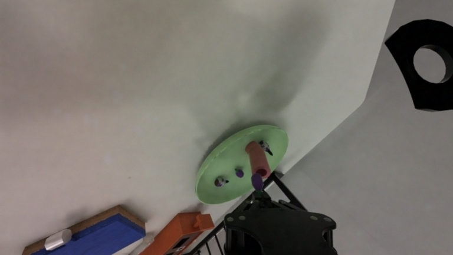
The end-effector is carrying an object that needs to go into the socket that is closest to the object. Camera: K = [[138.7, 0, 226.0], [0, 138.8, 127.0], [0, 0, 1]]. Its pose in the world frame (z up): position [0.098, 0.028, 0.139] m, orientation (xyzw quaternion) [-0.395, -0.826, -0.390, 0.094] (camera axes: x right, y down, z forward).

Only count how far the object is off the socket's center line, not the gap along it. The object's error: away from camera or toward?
Toward the camera.
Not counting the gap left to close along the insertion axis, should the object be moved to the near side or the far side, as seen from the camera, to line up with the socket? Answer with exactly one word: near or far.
far
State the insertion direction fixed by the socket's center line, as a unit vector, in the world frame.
[-0.24, 0.45, -0.86]
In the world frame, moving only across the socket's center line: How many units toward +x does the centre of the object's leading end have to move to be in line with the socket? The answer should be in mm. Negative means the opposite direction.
-2.3
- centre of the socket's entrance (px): (261,172)
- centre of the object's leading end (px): (255,175)
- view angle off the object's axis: 56°
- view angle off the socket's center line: 49°
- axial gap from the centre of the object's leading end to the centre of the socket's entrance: 11.2 mm
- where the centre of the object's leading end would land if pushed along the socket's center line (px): (254,169)
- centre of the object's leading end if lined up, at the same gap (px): (262,178)
